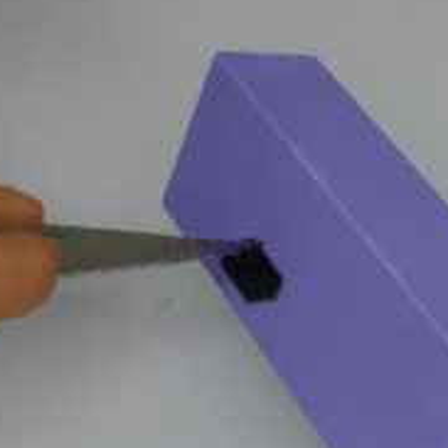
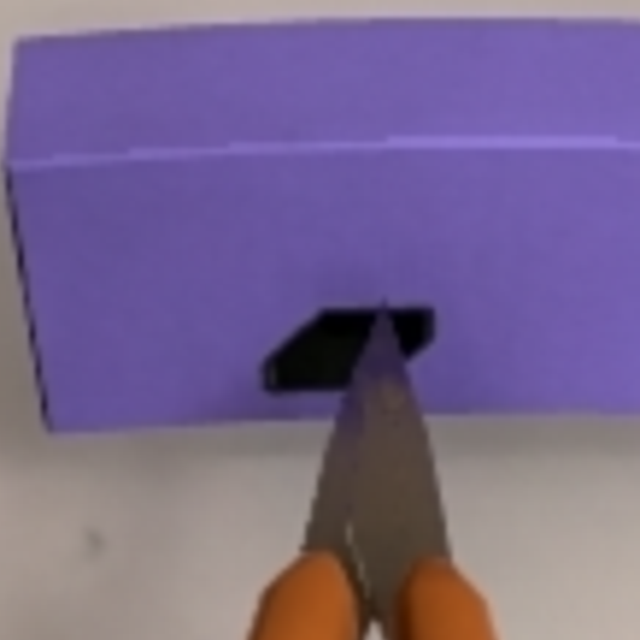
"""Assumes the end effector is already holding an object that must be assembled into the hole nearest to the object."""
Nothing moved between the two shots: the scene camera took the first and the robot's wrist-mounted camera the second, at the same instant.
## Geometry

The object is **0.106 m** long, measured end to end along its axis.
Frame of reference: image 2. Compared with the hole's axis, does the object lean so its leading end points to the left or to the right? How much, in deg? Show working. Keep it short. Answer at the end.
Leading end at (380, 302)
20 mm back along its center line: (376, 511)
If it were straight, that would be at (409, 509)
The difference has a component of 33.3 px to the left
At about 16.26 px/mm, that's 33.3 / 16.26 = 2.0 mm
Its rear end leans asin(2.0 / 20) = 6° that way, so its leading end points to the right
So: 6° right

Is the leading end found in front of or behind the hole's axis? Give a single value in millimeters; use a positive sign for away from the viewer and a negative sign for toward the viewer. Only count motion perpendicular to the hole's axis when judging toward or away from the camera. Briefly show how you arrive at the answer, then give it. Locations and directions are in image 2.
Image 2: leading end at (380, 302), hole at (347, 350)
Image 1: leading end at (262, 247), hole at (250, 271)
Let g be the gap along the axis, d the offset away from image 2's camera, and s the offset to the right in image 2
s ≈ 2.7 mm
In image 2 it looks -3.1 mm out along the axis: 0.66 g + 0.75 d - 0.01 s = -3.1
In image 1 it looks -2.7 mm across the axis (down is positive): 0.79 d + 0.62 s = -2.7
Solving: g = 1.6 mm, d = -5.5 mm
So: -5.5
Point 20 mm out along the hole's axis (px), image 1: (104, 286)
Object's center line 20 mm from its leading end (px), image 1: (104, 250)
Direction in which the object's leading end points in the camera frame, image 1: [0.78, -0.01, 0.62]
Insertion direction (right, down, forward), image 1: [0.73, -0.07, 0.68]
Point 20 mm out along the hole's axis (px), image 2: (371, 554)
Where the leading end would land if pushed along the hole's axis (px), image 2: (378, 287)
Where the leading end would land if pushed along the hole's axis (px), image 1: (273, 246)
